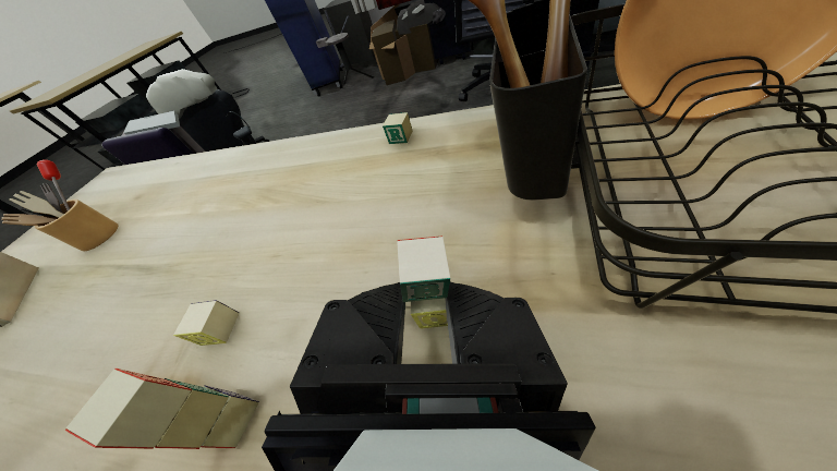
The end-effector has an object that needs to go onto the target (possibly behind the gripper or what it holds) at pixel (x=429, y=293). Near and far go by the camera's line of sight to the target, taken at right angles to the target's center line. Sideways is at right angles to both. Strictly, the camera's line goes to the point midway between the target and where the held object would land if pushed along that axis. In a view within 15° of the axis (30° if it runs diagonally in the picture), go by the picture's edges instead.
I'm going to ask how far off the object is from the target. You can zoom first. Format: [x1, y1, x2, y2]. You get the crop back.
[380, 230, 490, 340]
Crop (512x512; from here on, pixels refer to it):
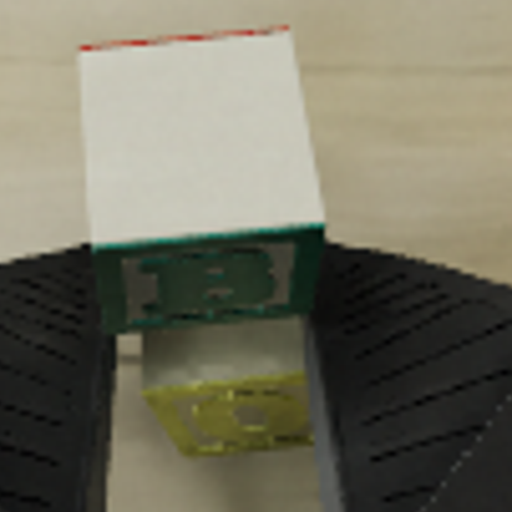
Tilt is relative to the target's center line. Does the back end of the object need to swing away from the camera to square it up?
Yes
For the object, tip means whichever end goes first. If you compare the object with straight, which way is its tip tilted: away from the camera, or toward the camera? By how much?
Away from the camera, 9 degrees
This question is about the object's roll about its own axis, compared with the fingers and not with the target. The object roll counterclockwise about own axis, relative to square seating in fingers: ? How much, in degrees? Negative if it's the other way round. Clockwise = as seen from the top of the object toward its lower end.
+5
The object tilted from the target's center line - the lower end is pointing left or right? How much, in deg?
10° left
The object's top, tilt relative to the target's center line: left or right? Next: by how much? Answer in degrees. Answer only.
10° right
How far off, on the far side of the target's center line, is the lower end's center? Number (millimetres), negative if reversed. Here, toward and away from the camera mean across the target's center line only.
+0.5
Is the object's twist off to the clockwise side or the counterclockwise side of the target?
counterclockwise
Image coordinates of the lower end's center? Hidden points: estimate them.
(197, 229)
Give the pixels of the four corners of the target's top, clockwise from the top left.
(139, 222), (311, 198), (327, 372), (138, 394)
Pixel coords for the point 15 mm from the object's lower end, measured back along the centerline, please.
(196, 182)
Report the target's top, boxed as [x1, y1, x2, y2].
[138, 198, 327, 394]
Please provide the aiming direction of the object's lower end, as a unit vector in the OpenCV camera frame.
[0.02, 0.56, 0.83]
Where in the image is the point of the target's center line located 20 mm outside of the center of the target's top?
(199, 232)
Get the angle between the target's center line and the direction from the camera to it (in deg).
29
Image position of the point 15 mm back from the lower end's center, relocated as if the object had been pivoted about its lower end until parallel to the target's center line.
(172, 176)
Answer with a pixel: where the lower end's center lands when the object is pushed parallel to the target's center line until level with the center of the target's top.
(226, 291)
